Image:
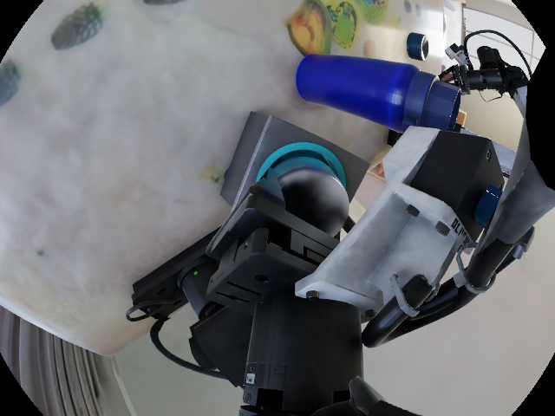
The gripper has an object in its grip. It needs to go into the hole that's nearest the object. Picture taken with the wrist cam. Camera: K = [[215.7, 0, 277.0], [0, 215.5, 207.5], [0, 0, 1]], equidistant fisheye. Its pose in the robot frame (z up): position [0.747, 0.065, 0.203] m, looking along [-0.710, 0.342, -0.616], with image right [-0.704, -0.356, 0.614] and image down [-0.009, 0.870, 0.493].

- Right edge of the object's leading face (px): [337, 193]
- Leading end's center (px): [300, 194]

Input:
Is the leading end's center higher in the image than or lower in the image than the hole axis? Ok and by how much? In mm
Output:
Lower, 3.0 mm

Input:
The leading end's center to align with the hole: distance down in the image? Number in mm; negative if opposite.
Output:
-3.0
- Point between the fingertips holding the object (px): [305, 194]
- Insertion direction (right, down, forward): [-0.10, -0.39, 0.92]

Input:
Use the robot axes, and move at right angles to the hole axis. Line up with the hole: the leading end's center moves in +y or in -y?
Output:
-y

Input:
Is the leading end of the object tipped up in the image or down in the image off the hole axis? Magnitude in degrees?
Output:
Up, 5.7°
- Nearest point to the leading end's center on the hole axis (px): [303, 191]
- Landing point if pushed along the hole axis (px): [299, 192]
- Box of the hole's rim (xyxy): [262, 149, 339, 224]

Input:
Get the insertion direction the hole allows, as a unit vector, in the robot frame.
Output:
[-0.57, 0.01, -0.82]
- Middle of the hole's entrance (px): [302, 189]

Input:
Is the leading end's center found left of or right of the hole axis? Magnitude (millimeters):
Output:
Left, 2.6 mm
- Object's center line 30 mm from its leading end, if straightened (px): [308, 207]

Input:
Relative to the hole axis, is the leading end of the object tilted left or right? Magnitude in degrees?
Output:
Right, 2.0°

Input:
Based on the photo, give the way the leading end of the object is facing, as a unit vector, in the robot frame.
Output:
[-0.57, -0.10, -0.82]
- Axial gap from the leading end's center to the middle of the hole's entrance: 5.0 mm
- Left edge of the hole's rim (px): [262, 190]
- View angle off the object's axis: 27.0°
